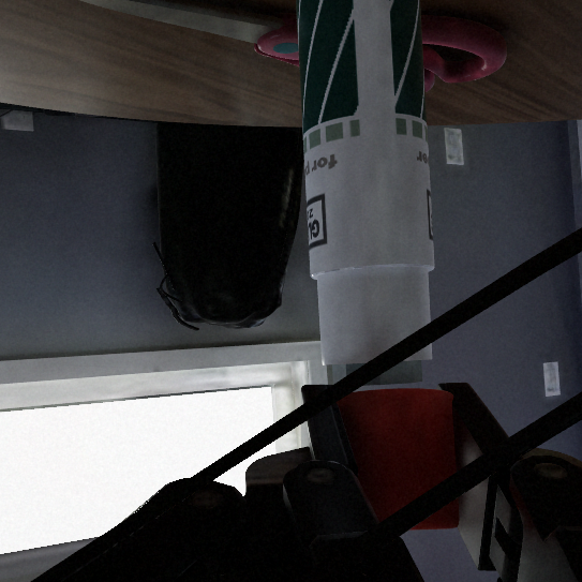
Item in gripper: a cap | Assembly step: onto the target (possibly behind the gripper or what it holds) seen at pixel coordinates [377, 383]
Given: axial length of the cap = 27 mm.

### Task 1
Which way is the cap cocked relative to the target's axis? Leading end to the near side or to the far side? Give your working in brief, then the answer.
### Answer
Leading end at (387, 398)
20 mm back along its center line: (393, 496)
If it were straight, that would be at (393, 494)
The difference has a component of 3.3 px to the near side
At about 0.84 px/mm, that's 3.3 / 0.84 = 3.9 mm
Its tail end leans asin(3.9 / 20) = 11° that way, so its leading end points to the far side
So: far side
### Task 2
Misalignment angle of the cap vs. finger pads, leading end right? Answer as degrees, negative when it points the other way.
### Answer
0
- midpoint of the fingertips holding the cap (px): (381, 427)
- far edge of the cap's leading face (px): (388, 407)
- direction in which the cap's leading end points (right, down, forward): [-0.02, -0.98, 0.20]
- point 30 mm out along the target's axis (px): (384, 522)
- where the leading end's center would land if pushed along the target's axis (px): (387, 384)
